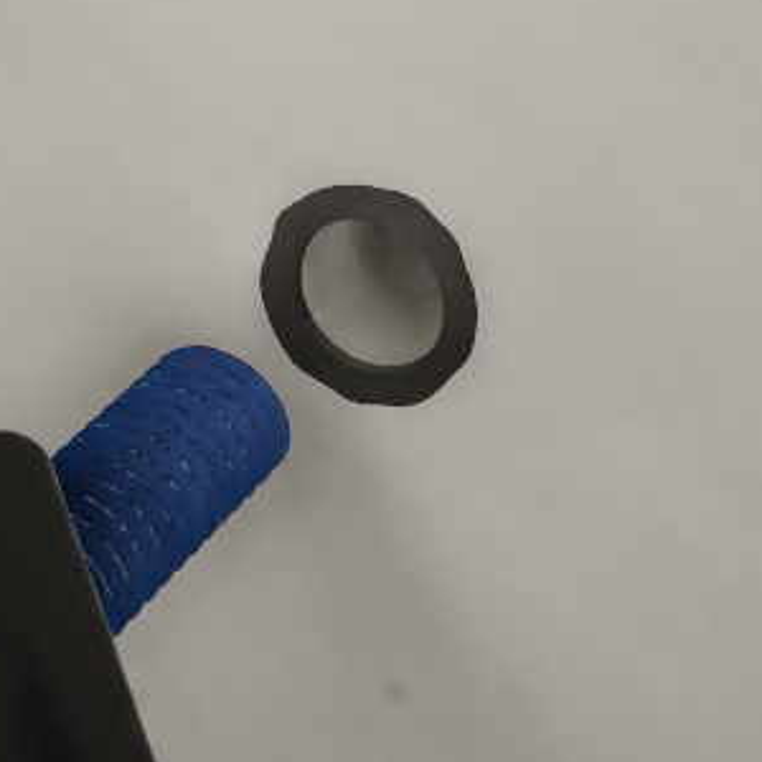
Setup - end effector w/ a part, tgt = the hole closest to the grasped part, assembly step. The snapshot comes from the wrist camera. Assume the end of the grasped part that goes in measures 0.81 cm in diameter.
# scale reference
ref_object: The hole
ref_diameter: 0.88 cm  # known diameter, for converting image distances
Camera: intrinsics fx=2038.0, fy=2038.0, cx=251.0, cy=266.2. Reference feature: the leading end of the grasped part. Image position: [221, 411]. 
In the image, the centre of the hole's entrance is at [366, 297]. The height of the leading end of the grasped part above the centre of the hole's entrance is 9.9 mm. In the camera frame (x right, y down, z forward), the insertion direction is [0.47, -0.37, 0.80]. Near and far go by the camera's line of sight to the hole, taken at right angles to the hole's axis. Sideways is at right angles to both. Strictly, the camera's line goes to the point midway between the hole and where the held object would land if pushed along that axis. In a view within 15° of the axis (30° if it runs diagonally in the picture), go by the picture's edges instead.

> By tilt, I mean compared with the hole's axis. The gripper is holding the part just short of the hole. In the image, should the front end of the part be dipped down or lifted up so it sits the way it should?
down

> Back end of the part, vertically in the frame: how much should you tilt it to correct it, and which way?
2°, up

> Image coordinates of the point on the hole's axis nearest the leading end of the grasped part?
[281, 373]

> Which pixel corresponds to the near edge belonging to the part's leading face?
[264, 374]

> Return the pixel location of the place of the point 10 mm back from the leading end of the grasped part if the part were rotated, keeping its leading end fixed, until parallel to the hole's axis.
[117, 501]

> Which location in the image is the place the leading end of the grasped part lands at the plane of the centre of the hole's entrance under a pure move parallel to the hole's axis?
[309, 334]

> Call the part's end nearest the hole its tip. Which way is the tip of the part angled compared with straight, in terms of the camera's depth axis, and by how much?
Toward the camera, 7°

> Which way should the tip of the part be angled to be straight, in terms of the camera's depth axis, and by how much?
Away from the camera, 7°

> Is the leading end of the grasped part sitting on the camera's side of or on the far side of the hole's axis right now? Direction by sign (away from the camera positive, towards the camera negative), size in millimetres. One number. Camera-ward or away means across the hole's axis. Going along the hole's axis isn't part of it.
4.5

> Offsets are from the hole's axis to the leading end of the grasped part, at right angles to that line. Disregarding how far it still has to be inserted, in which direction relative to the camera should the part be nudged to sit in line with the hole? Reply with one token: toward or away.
toward

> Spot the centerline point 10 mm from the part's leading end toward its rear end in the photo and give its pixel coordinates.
[108, 518]
